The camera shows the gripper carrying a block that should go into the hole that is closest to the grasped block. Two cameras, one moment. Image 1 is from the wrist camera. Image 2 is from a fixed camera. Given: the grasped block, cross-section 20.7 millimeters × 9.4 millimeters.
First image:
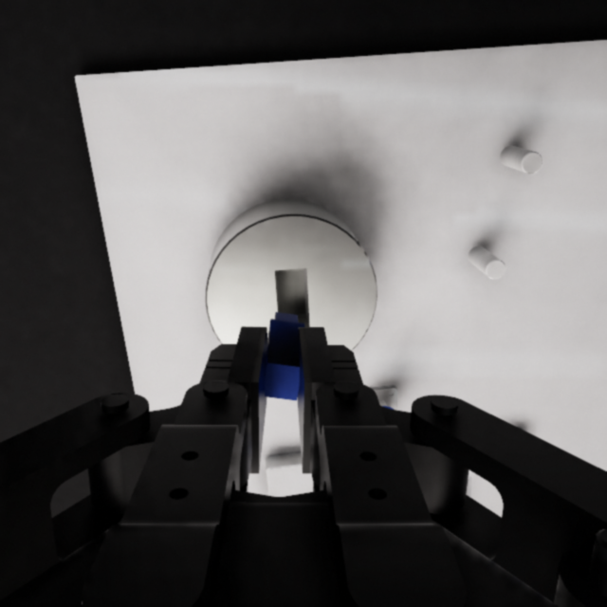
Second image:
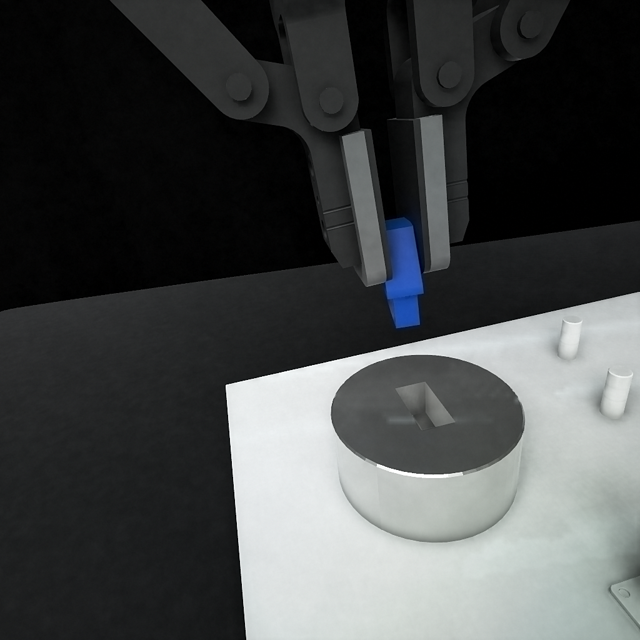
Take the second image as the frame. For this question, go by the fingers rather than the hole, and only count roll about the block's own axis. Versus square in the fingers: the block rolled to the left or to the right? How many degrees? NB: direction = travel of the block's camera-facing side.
Left, 8.0 deg
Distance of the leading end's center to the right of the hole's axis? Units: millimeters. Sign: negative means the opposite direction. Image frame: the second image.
-5.6
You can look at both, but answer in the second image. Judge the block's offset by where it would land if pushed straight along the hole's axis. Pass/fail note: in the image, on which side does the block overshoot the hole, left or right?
Left
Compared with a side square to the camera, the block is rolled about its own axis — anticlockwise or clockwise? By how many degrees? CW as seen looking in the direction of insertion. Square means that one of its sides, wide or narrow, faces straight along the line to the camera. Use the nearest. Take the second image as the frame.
Anticlockwise, 6.4 deg
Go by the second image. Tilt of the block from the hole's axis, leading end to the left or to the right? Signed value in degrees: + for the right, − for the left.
3.9
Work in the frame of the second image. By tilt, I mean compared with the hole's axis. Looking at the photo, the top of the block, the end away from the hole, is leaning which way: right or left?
left
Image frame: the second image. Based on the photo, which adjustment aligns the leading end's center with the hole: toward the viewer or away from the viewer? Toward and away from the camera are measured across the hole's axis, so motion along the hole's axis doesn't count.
Away
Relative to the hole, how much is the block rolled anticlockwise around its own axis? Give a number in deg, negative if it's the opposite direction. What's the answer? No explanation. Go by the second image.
-12.2
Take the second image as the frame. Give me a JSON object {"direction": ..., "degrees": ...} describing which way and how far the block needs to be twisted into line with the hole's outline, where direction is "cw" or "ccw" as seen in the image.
{"direction": "ccw", "degrees": 12.2}
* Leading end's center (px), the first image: [282, 341]
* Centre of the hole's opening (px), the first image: [292, 299]
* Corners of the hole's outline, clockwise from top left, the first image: [274, 270], [306, 268], [309, 327], [279, 330]
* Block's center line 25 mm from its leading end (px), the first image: [282, 380]
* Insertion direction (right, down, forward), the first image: [-0.10, -0.36, 0.93]
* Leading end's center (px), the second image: [402, 312]
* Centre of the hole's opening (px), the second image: [423, 404]
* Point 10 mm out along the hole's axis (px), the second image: [423, 379]
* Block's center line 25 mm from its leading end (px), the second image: [393, 227]
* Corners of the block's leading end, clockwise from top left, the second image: [387, 301], [408, 297], [420, 324], [396, 328]
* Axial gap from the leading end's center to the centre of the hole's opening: 34.8 mm
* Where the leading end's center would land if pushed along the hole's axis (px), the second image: [405, 407]
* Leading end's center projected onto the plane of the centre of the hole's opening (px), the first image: [275, 300]
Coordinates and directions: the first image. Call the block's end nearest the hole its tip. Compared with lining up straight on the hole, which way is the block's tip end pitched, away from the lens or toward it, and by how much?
Away from the lens, 2.3°
